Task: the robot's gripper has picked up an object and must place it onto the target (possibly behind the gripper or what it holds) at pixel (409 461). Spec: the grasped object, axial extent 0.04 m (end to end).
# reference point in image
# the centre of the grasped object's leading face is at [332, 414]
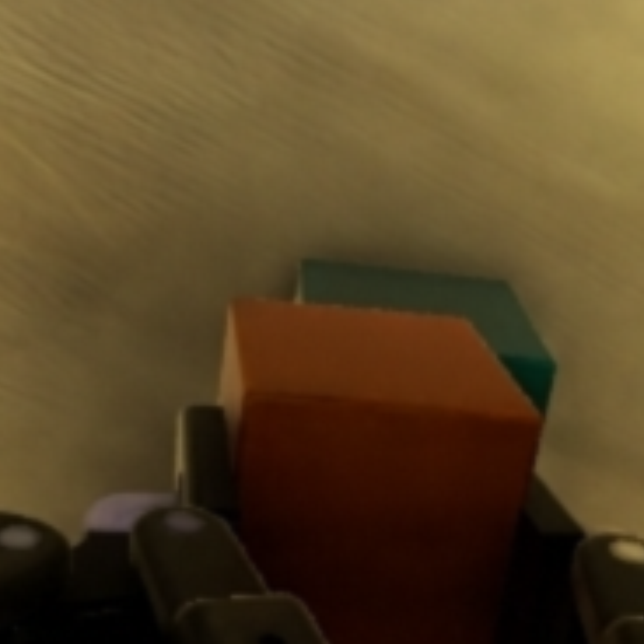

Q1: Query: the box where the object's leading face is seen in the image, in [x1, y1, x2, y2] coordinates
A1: [205, 294, 467, 527]
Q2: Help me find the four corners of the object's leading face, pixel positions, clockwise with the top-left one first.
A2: [229, 294], [467, 316], [429, 527], [205, 507]
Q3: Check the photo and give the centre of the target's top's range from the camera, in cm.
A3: 22.2 cm
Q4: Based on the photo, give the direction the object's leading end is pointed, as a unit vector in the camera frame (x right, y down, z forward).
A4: [0.00, -0.29, 0.96]
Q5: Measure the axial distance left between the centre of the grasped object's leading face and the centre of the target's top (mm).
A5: 32.3 mm
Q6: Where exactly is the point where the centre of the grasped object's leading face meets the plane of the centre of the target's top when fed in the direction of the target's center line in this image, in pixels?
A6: [326, 343]
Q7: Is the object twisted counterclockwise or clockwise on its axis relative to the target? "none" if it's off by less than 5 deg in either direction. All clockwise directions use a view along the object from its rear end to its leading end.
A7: none
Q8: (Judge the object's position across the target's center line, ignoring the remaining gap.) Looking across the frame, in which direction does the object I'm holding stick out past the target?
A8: To the left.
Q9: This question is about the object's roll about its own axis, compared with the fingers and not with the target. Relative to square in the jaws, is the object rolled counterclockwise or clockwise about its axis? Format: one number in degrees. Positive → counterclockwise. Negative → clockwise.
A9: -1
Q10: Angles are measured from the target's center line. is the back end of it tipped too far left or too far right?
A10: right
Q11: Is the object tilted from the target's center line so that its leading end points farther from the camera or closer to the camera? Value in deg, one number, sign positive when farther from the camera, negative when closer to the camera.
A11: 1
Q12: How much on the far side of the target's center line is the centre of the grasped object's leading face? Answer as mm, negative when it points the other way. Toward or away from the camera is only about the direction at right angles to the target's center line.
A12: -28.3
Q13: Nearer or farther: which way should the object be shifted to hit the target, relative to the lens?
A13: Farther
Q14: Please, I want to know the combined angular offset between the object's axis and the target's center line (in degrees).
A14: 5 deg
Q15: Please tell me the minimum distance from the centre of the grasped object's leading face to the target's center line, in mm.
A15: 30.9 mm
